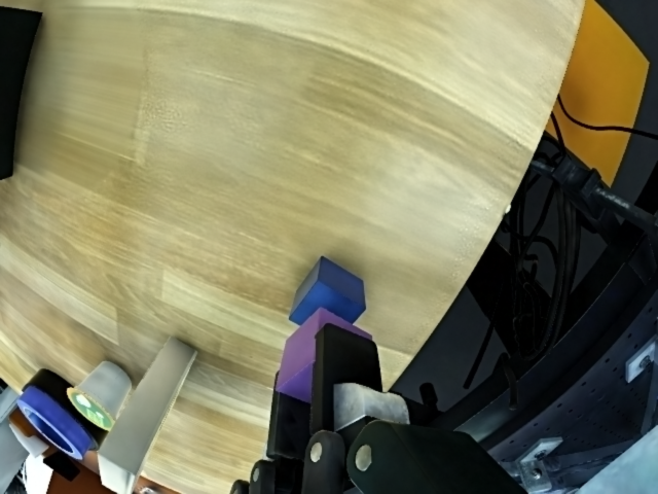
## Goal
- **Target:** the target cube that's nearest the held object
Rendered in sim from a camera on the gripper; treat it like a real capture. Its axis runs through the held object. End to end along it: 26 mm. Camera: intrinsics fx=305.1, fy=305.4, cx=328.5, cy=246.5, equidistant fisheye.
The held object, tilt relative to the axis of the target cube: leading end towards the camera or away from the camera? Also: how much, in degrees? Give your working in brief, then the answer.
If it were straight, the held object would be seen about 40° from end-on
It's seen about 49° from end-on
Its rear end leans 49 - 40 = 9° away from the camera, so its leading end points towards the camera
Answer: 9° towards
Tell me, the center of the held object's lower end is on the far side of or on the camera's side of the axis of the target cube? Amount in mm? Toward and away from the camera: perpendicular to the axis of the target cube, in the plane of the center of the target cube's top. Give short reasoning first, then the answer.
Leading end at (328, 338), target cube at (326, 314)
Gap along the axis ≈ 15.0 mm
Pushed straight on, it lands at (330, 316)
Its miss has a component of 1.2 px away from the camera
Scale that way ≈ 1.8 px/mm
Offset = 1.2 / 1.8 = 0.7 mm
Answer: 0.7 mm to the far side
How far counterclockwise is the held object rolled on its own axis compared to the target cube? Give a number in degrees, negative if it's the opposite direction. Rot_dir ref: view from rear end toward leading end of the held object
-3
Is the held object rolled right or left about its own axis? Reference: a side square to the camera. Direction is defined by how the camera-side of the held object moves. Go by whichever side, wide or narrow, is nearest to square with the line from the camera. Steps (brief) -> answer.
Across its leading end, its midline runs from (302, 323) to (352, 350)
Square to the camera, that would run from (297, 335) to (359, 340)
So it's rolled about 33° right
Answer: Right
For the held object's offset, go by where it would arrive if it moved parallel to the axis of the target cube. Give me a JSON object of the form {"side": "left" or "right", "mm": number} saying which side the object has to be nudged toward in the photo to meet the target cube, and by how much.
{"side": "left", "mm": 1.6}
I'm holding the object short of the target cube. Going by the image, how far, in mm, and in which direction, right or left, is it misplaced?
1.6 mm, right
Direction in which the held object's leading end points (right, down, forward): [0.06, -0.52, 0.85]
